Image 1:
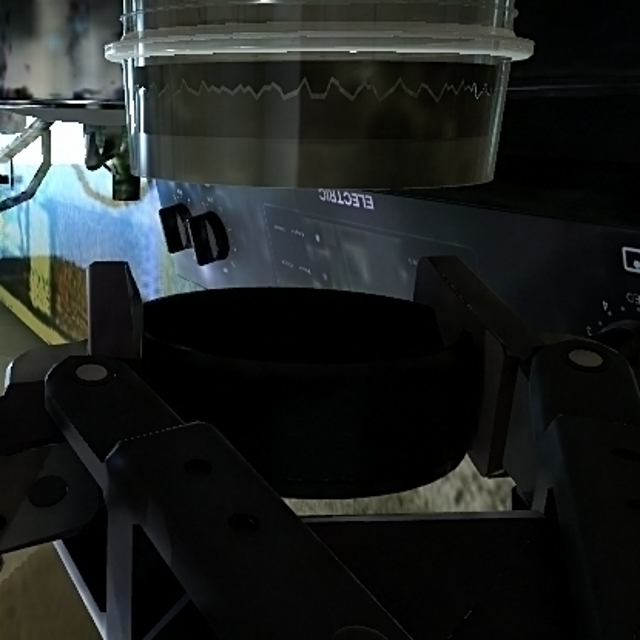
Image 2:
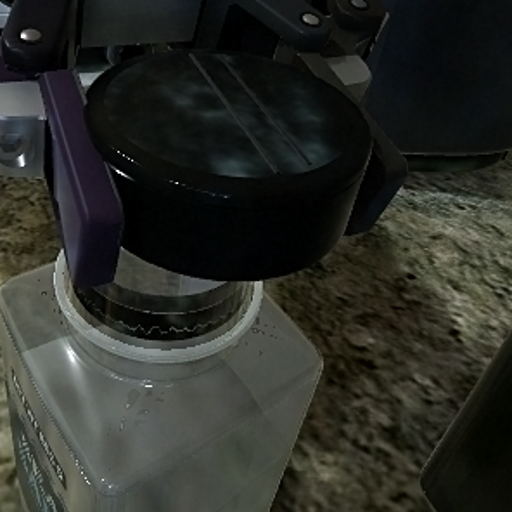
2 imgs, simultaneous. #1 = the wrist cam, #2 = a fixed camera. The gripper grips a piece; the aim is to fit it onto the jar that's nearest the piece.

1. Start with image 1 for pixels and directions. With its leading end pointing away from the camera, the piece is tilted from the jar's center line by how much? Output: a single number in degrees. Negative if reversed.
0
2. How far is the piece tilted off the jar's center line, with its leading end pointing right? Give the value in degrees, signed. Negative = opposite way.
0
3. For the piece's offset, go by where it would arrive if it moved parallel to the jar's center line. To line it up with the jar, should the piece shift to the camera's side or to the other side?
the camera's side
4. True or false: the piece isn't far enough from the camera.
False
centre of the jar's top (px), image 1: (305, 173)
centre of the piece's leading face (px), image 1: (293, 318)
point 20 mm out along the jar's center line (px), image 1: (300, 314)
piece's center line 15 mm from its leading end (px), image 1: (290, 408)
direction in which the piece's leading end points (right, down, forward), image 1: [0.00, -0.98, -0.17]
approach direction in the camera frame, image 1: [0.00, -0.98, -0.17]
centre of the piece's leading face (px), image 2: (214, 187)
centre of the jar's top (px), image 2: (164, 227)
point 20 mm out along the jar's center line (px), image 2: (170, 162)
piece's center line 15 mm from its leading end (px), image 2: (224, 125)
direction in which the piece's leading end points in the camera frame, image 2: [-0.08, 0.82, 0.57]
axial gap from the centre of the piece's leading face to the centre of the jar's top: 24.5 mm
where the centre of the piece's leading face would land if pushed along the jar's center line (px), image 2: (200, 271)
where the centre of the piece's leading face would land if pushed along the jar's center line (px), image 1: (299, 165)
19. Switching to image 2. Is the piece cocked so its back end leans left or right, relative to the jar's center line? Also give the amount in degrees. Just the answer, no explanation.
0 degrees
